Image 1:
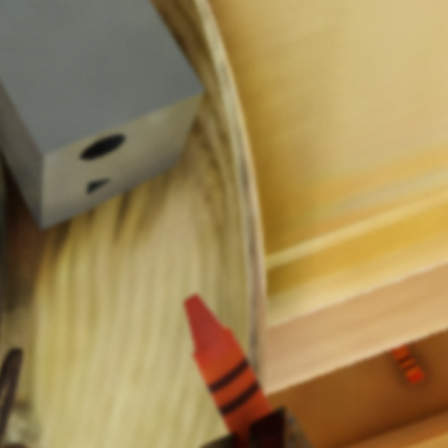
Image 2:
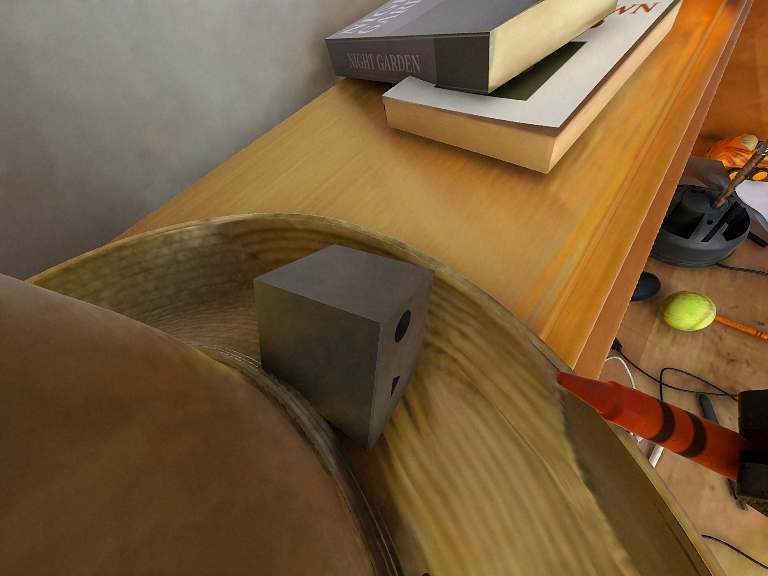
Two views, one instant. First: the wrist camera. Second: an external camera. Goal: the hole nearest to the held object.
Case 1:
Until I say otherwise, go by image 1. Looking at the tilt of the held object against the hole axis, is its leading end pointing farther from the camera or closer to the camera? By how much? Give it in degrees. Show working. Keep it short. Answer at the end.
If it were straight, the held object would be seen about 80° from end-on
It's seen about 85° from end-on
Its tail end leans 85 - 80 = 5° farther from the camera, so its leading end points closer to the camera
=> 5 degrees closer
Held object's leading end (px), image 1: (189, 295)
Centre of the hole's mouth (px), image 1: (103, 147)
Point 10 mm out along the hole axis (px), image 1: (127, 189)
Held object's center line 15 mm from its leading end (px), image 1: (224, 366)
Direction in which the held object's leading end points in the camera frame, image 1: [-0.46, -0.88, 0.11]
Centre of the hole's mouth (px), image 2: (403, 326)
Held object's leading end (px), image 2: (557, 376)
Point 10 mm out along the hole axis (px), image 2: (441, 339)
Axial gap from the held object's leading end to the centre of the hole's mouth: 34.8 mm
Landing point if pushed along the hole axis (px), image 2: (403, 324)
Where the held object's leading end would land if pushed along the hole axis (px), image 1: (102, 146)
